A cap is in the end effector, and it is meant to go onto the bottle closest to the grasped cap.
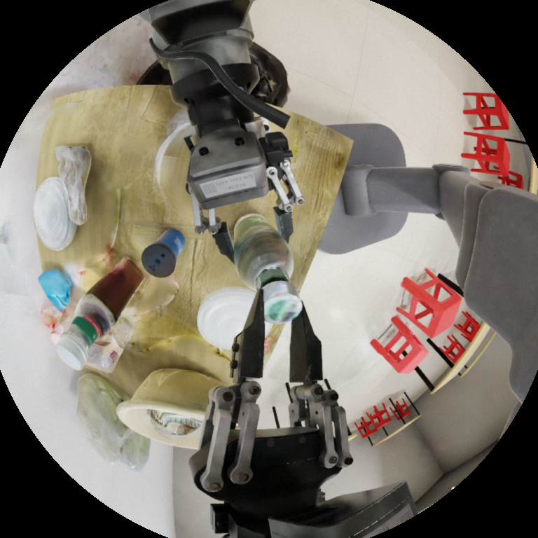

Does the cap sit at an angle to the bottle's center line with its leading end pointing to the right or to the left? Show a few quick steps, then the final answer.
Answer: Leading end at (277, 296)
10 mm back along its center line: (280, 306)
If it were straight, that would be at (281, 304)
The difference has a component of 1.7 px to the left
At about 1.46 px/mm, that's 1.7 / 1.46 = 1.2 mm
Its rear end leans asin(1.2 / 10) = 7° that way, so its leading end points to the right
Final answer: right
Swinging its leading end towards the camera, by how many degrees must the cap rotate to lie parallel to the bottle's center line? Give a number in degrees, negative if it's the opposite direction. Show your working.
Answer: Leading end at (277, 296)
10 mm back along its center line: (280, 306)
If it were straight, that would be at (281, 304)
The difference has a component of 1.7 px further from the camera
At about 1.13 px/mm, that's 1.7 / 1.13 = 1.5 mm
Its rear end leans asin(1.5 / 10) = 9° that way, so its leading end points nearer to the camera
Final answer: -9
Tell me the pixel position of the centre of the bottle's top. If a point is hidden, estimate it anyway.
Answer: (275, 290)
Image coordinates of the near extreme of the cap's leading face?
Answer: (271, 281)
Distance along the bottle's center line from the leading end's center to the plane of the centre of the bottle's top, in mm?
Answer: 3.9 mm
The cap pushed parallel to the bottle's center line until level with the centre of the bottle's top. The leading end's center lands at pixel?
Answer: (276, 293)
